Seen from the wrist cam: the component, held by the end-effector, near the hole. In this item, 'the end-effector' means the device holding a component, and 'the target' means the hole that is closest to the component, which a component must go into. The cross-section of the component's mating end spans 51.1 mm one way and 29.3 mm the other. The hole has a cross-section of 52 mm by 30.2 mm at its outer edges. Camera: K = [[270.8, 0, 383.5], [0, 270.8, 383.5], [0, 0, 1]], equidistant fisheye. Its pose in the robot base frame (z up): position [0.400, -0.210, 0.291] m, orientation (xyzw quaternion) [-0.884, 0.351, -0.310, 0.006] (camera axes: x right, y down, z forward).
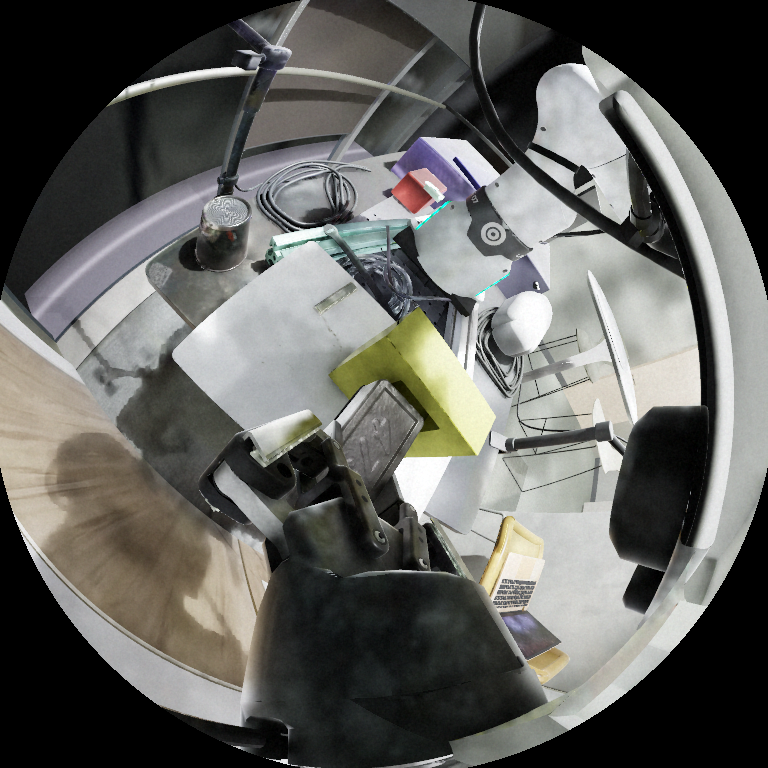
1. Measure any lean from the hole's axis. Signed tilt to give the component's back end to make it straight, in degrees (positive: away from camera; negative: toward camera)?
-3°
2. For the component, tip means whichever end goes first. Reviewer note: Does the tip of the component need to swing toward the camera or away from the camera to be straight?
The tip needs to swing 3° away from the camera.
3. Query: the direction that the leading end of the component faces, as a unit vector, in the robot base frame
[1.00, 0.09, 0.03]
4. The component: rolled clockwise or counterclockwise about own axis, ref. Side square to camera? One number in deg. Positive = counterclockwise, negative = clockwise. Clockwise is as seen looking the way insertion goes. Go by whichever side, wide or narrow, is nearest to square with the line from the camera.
-22
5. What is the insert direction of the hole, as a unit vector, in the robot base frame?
[1.00, 0.00, 0.00]
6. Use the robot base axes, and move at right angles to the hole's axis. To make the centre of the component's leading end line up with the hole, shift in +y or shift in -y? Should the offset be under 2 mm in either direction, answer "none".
-y
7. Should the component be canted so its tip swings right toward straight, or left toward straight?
Right
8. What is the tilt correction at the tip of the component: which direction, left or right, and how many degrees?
Right, 4°
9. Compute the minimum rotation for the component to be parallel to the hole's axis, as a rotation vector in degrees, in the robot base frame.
[0, 2, -5]
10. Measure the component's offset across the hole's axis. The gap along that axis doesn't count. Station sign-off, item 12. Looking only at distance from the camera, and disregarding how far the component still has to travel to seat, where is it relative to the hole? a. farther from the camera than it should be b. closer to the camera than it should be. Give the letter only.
b
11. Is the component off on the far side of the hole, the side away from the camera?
No
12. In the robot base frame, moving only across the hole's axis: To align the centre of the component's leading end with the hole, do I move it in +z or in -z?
+z
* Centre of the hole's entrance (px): [409, 408]
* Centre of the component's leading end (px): [395, 400]
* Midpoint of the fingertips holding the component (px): [356, 455]
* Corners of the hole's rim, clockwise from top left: [378, 387], [400, 378], [440, 429], [416, 432]
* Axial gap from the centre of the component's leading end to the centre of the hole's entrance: 3.8 mm
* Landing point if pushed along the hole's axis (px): [397, 397]
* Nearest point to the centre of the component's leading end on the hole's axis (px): [406, 411]
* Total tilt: 5 degrees
